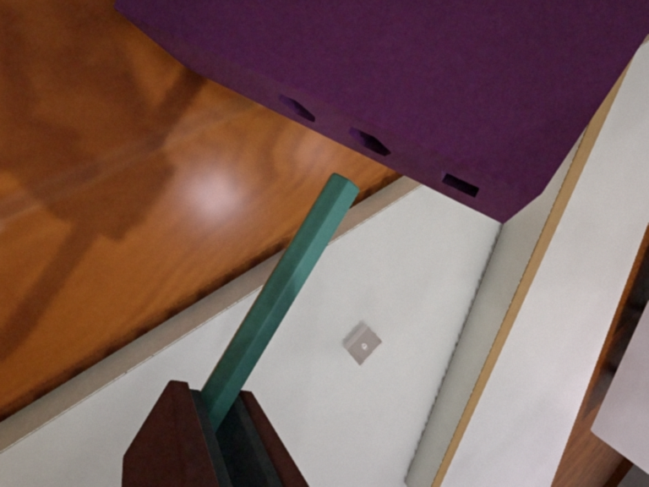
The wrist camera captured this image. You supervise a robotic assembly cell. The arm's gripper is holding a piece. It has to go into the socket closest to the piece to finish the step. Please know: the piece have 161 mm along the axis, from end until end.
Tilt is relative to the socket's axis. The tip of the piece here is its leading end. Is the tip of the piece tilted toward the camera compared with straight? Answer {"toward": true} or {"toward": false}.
{"toward": false}
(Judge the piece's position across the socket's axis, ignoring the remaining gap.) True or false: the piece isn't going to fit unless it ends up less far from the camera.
False
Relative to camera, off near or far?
Near
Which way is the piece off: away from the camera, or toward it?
toward
